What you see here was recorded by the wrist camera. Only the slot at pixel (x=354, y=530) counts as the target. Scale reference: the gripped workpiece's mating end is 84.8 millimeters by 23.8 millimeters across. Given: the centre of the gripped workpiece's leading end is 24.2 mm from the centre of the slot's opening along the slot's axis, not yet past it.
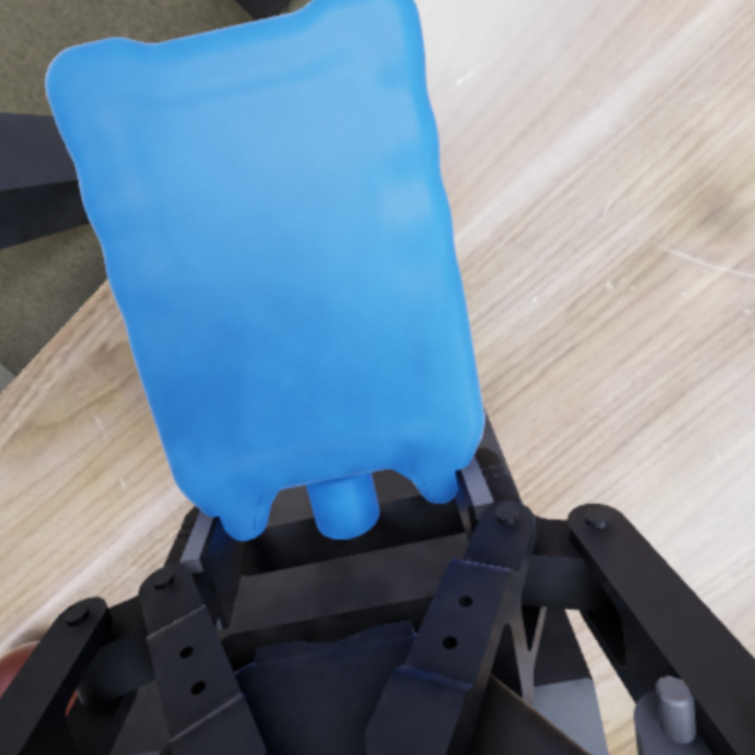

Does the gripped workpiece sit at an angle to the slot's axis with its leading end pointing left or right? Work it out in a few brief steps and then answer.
Leading end at (348, 518)
50 mm back along its center line: (312, 366)
If it were straight, that would be at (300, 369)
The difference has a component of 12.4 px right
At about 3.63 px/mm, that's 12.4 / 3.63 = 3.4 mm
Its tail end leans asin(3.4 / 50) = 4° that way, so its leading end points left
=> left

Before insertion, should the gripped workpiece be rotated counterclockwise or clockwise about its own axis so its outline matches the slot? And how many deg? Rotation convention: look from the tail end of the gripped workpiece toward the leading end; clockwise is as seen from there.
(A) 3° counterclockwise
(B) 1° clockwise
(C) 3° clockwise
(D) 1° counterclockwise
C

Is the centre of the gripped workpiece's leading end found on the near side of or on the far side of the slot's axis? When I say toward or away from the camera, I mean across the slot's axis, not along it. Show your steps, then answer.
Leading end at (348, 518), slot at (354, 530)
Gap along the axis ≈ 24.2 mm
Pushed straight in, it lands at (369, 583)
Its miss has a component of 54.5 px to the near side
Scale that way ≈ 2.04 px/mm
Offset = 54.5 / 2.04 = 26.7 mm
=> near side

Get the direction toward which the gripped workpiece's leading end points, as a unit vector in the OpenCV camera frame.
[0.20, 0.95, 0.25]
